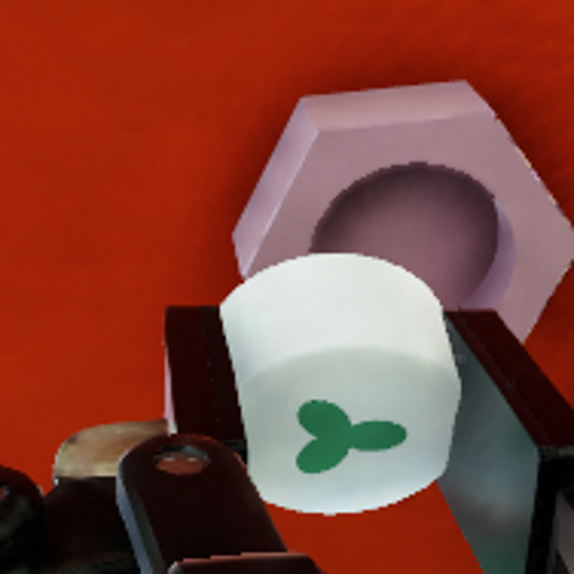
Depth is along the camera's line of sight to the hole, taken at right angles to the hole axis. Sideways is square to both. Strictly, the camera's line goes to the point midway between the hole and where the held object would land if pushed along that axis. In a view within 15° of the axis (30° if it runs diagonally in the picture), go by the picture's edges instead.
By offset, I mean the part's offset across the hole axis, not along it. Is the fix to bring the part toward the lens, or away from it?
Away from the lens, 12.6 mm.
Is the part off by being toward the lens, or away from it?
Toward the lens, 12.6 mm.
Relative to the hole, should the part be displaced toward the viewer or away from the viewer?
Away from the viewer
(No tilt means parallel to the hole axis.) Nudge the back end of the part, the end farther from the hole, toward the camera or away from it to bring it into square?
Toward the camera
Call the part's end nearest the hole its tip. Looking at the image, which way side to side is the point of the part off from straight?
Right
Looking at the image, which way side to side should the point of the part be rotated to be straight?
Left
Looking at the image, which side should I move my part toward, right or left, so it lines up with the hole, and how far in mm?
Right, 15.5 mm
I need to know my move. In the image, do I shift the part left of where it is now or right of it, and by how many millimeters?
Right of it, 15.5 mm
